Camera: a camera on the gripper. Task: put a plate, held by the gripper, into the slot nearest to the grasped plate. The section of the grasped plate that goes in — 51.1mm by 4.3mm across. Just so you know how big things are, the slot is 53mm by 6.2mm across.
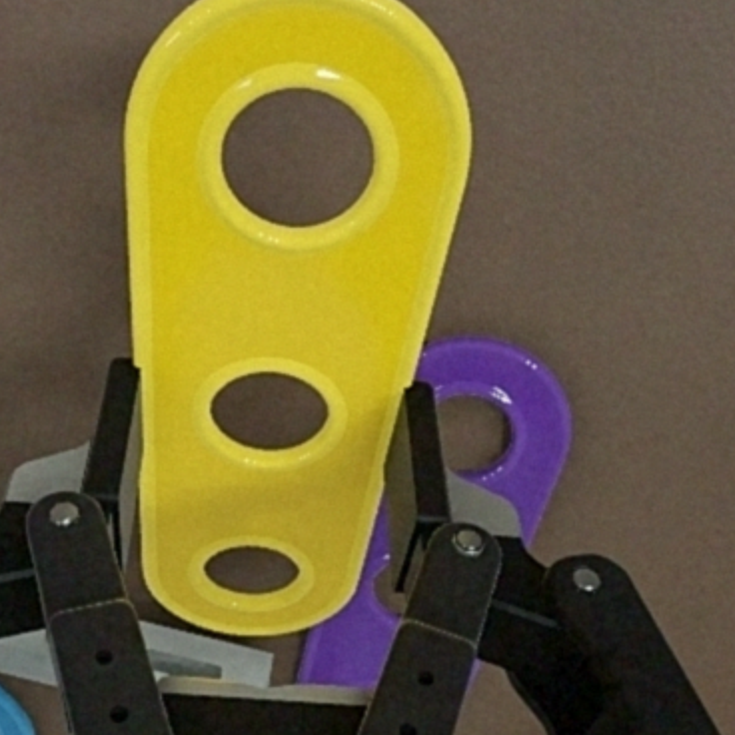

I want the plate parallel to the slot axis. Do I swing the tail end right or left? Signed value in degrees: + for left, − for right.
3
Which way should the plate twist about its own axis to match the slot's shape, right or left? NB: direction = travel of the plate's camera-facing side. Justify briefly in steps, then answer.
Across its leading end, its midline runs from (212, 628) to (277, 632)
Matched to the slot, that would run from (213, 622) to (276, 637)
So it's rolled about 12° right
Final answer: left
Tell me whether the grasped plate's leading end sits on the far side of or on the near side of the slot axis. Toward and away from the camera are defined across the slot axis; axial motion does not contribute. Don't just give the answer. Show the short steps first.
Leading end at (245, 630), slot at (133, 654)
Gap along the axis ≈ 28.1 mm
Pushed straight in, it lands at (242, 664)
Its miss has a component of 21.0 px to the near side
Scale that way ≈ 3.25 px/mm
Offset = 21.0 / 3.25 = 6.5 mm
Final answer: near side
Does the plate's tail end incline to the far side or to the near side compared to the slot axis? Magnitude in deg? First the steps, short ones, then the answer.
Leading end at (245, 630)
50 mm back along its center line: (258, 506)
If it were straight, that would be at (251, 546)
The difference has a component of 40.9 px to the far side
At about 4.08 px/mm, that's 40.9 / 4.08 = 10.0 mm
Its tail end leans asin(10.0 / 50) = 12° that way, so its leading end points to the near side
Final answer: far side, 12°
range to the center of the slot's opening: 27.3 cm
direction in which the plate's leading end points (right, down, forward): [-0.10, 0.60, 0.79]
